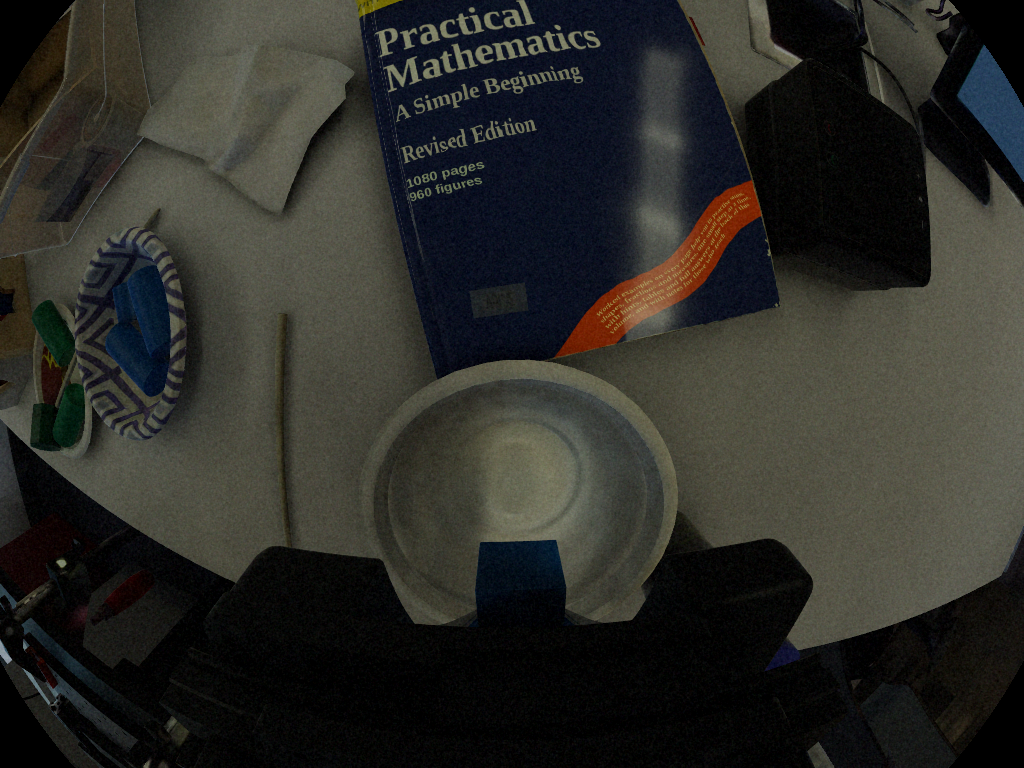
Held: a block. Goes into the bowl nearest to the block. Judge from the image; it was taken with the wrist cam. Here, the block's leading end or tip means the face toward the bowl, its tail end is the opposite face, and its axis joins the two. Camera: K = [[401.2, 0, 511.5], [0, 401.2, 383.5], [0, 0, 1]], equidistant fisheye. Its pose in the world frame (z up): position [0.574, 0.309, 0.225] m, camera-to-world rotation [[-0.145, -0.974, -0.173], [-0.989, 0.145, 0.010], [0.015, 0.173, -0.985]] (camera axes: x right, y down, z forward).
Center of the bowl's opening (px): (519, 525)
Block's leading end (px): (519, 598)
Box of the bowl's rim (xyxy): [372, 381, 661, 628]
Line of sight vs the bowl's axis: 30.2°
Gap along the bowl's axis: 31.1 mm
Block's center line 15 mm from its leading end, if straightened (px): (520, 621)
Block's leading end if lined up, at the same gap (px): (521, 563)
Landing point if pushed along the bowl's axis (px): (517, 557)

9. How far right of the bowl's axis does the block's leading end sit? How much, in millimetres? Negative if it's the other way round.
-1.8

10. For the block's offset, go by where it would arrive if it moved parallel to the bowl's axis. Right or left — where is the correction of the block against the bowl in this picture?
Right

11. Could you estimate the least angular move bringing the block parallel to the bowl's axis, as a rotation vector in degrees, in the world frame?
[0, 1, 0]

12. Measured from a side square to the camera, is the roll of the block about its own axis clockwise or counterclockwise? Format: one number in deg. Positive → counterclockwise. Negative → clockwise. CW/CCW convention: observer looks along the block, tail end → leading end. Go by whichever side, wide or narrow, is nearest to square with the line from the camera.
-1.3

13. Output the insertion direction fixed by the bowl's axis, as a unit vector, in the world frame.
[0.00, 0.00, -1.00]

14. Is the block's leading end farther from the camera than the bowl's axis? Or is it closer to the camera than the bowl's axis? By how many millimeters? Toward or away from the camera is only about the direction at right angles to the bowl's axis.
Farther, 18.7 mm

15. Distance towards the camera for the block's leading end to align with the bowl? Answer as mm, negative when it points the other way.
18.7
